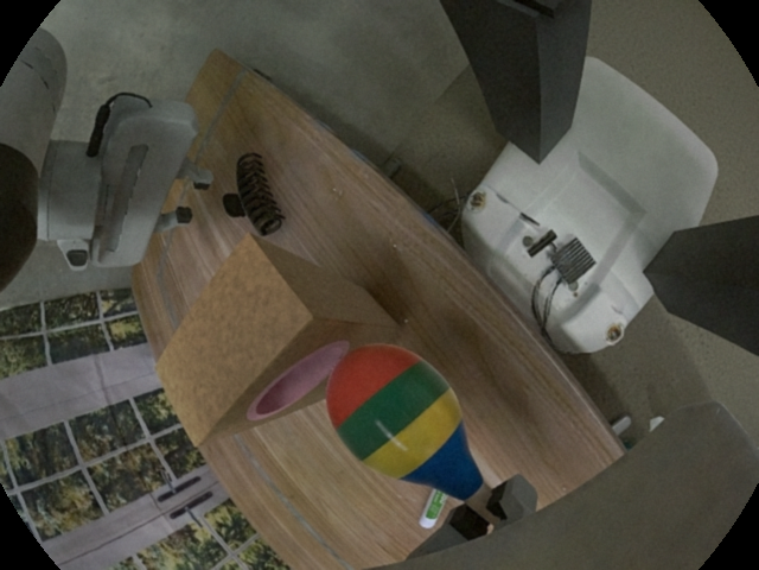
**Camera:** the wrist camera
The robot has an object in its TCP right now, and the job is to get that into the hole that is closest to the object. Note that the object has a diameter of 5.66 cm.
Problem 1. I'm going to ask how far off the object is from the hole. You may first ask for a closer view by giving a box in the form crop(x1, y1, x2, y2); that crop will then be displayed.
crop(120, 130, 540, 550)
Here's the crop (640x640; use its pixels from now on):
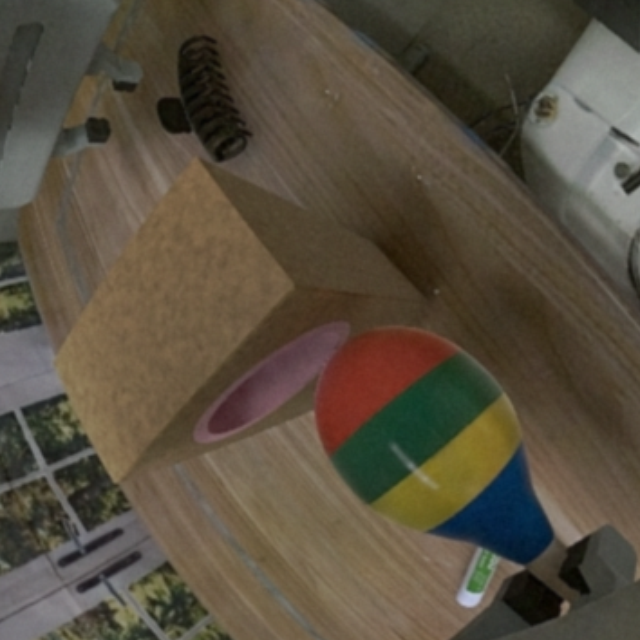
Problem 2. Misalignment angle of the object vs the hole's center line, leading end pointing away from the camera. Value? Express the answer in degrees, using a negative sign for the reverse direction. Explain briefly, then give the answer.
If it were straight, the object would be seen about 78° from end-on
It's seen about 74° from end-on
Its tail end leans 78 - 74 = 4° nearer to the camera, so its leading end points further from the camera
So: 4
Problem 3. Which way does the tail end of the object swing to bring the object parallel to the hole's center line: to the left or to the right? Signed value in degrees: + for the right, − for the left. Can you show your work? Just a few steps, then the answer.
Leading end at (343, 346)
50 mm back along its center line: (447, 460)
If it were straight, that would be at (446, 459)
The difference has a component of 1.0 px to the left
At about 3.16 px/mm, that's 1.0 / 3.16 = 0.3 mm
Its tail end leans asin(0.3 / 50) = 0° that way
So: 0
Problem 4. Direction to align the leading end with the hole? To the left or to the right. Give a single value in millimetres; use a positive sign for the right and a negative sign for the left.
-27.6
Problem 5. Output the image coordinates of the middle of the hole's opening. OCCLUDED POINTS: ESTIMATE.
(275, 386)
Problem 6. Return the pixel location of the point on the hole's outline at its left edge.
(213, 434)
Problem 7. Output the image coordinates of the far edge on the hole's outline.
(289, 395)
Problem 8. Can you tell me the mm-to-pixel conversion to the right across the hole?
2.6
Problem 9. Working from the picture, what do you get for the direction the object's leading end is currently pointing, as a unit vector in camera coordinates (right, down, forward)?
[-0.66, -0.65, 0.37]
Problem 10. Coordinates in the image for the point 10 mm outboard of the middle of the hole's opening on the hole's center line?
(291, 406)
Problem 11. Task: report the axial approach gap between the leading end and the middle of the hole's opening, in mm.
8.6
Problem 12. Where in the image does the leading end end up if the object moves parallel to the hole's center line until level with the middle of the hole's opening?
(327, 327)
